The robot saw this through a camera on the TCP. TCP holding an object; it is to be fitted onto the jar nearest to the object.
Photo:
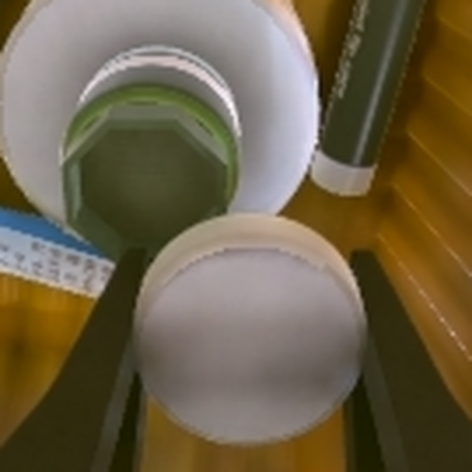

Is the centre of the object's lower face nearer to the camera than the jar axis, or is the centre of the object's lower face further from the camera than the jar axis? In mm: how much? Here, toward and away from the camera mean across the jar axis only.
10.9 mm further
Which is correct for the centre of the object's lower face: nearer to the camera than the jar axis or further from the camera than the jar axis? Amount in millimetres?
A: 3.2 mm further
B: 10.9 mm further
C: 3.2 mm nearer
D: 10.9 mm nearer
B
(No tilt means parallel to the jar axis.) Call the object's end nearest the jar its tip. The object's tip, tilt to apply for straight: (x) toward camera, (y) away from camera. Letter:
x
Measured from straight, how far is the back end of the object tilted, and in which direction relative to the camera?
11°, toward the camera
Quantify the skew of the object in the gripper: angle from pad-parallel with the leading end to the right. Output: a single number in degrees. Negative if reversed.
0
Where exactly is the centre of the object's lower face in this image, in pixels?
(248, 319)
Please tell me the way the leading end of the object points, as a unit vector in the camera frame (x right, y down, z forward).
[0.10, -0.19, 0.98]
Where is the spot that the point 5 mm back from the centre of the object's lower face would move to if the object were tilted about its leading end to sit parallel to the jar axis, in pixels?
(249, 340)
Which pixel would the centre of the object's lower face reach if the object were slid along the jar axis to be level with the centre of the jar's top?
(247, 266)
